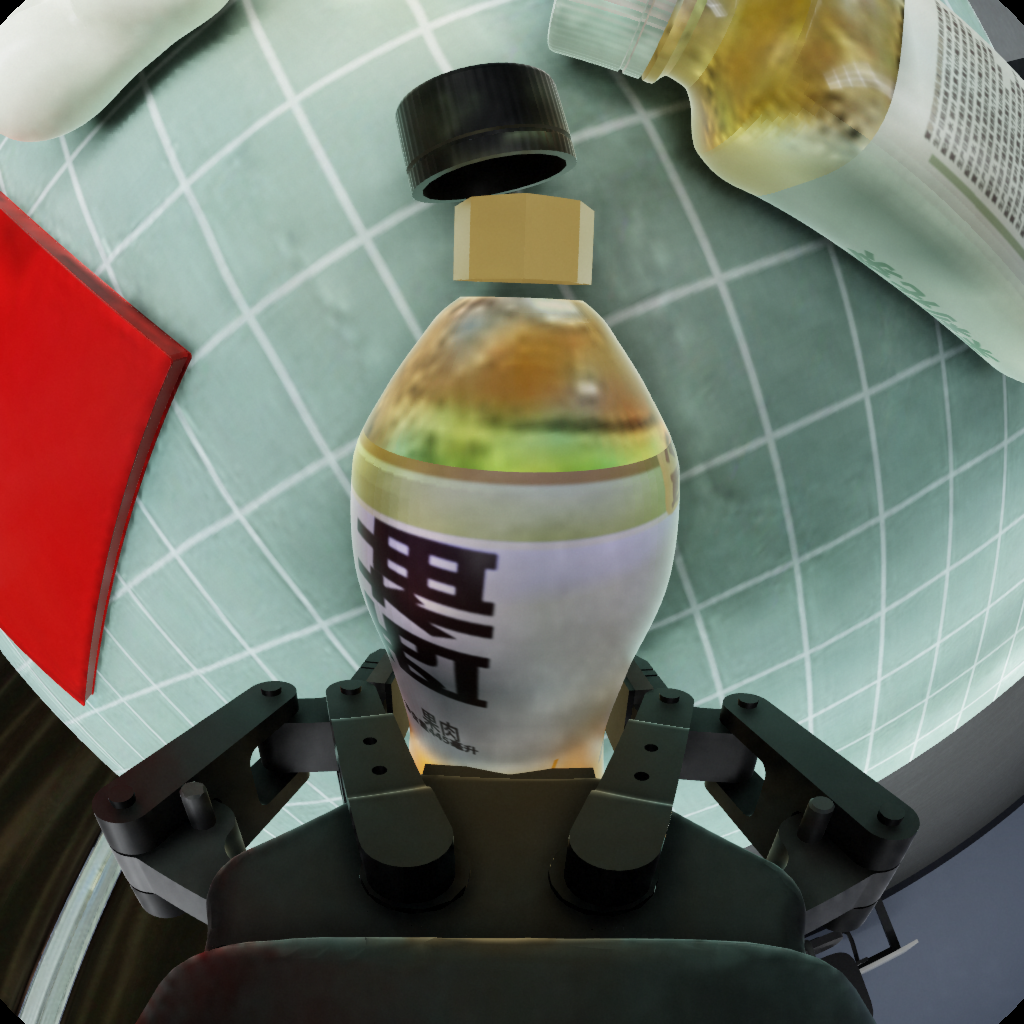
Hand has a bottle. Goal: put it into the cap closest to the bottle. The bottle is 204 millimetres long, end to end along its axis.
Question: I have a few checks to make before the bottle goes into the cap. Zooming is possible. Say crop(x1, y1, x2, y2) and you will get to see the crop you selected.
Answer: crop(310, 0, 900, 590)
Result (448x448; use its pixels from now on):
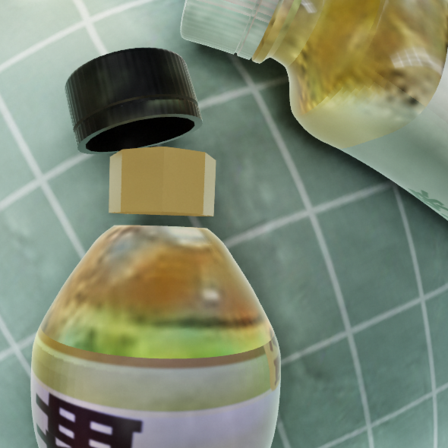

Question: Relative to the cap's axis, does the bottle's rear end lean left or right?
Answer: left

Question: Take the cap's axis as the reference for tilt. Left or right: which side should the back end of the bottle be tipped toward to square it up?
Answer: Right

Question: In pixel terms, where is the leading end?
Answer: (163,157)

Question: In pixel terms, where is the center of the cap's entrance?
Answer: (140,135)

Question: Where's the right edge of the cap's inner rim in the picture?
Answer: (194,125)

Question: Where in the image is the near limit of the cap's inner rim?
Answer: (135,120)

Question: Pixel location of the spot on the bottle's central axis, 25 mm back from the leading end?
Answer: (159,255)

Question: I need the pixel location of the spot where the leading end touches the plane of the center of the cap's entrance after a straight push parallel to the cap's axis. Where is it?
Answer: (156,131)
